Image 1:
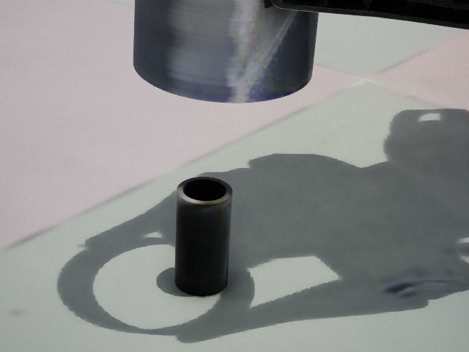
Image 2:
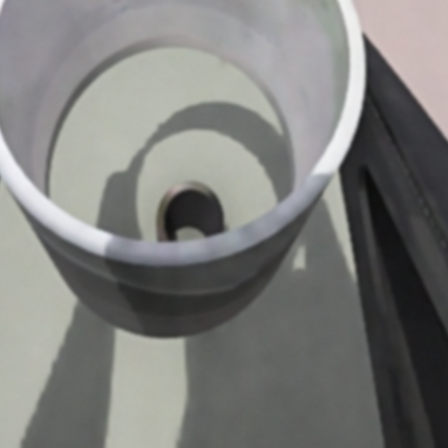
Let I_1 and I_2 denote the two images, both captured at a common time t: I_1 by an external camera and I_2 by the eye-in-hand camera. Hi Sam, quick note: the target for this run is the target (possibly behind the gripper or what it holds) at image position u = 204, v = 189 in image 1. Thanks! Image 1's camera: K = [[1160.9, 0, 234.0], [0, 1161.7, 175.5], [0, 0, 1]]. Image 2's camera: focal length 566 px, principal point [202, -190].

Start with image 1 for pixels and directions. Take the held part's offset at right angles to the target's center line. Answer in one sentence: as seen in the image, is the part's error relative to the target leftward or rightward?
Its error is rightward.
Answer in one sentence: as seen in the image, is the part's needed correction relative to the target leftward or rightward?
Its needed correction is leftward.
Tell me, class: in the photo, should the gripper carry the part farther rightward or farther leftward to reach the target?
It should carry it farther leftward.
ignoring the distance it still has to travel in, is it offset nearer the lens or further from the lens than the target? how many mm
nearer the lens, 3 mm
